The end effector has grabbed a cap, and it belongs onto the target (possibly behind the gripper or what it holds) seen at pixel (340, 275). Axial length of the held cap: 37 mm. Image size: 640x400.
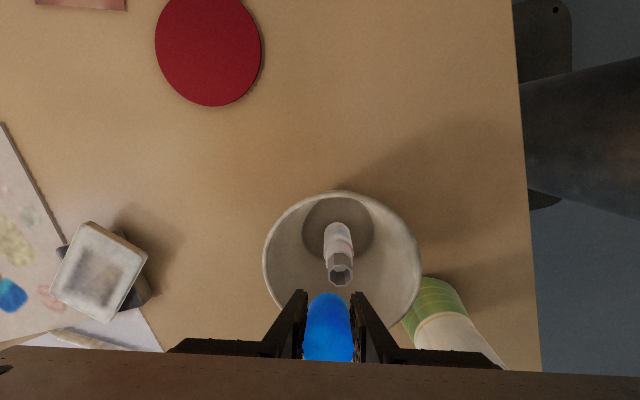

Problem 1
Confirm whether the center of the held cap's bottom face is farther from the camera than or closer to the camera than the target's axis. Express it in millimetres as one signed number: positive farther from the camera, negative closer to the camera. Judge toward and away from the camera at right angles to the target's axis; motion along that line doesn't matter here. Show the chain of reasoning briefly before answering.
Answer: Leading end at (328, 312), target at (340, 275)
Gap along the axis ≈ 36.2 mm
Pushed straight on, it lands at (328, 279)
Its miss has a component of 3.4 px farther from the camera
Scale that way ≈ 1.24 px/mm
Offset = 3.4 / 1.24 = 2.7 mm
So: 2.7
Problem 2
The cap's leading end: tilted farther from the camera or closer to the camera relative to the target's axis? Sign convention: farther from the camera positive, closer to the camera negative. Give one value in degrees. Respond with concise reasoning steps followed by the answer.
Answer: If it were straight, the cap would be seen about 37° from end-on
It's seen about 26° from end-on
Its rear end leans 37 - 26 = 11° closer to the camera, so its leading end points farther from the camera
So: 11
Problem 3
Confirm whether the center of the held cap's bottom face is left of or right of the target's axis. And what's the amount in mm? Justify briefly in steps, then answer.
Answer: Leading end at (328, 312), target at (340, 275)
Gap along the axis ≈ 36.2 mm
Pushed straight on, it lands at (328, 279)
Its miss has a component of 12.2 px left
Scale that way ≈ 1.39 px/mm
Offset = 12.2 / 1.39 = 8.8 mm
So: 8.8 mm left
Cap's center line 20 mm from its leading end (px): (328, 330)
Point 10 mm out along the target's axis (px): (341, 283)
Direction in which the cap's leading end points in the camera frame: [0.03, -0.06, 1.00]
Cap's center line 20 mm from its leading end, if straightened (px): (328, 337)
